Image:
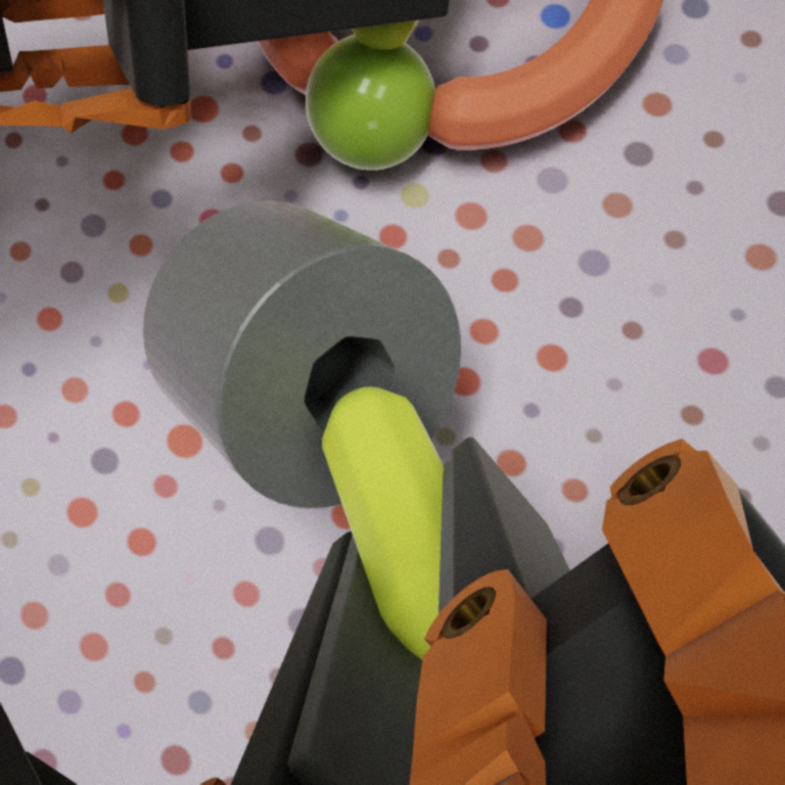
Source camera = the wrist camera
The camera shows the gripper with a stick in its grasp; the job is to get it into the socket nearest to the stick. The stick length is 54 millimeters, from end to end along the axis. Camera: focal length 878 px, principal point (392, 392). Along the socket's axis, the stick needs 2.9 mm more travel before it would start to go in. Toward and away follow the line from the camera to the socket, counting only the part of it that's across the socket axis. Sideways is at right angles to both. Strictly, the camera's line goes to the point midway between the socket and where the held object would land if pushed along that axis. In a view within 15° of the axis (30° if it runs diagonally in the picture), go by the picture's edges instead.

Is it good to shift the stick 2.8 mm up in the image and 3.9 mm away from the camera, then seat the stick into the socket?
Not yet. That move goes the wrong way. Tilt the stick's back end 19° up in the image and 4° away from the camera, pivoting on its leading end. Move the stick 2.8 mm up in the image and 3.9 mm toward the camera. Then guide it straight in.
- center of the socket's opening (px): (350, 384)
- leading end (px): (362, 412)
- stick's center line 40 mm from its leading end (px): (429, 569)
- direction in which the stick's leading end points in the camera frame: [-0.28, -0.59, 0.76]
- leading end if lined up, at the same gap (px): (358, 390)
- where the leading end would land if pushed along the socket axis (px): (354, 406)
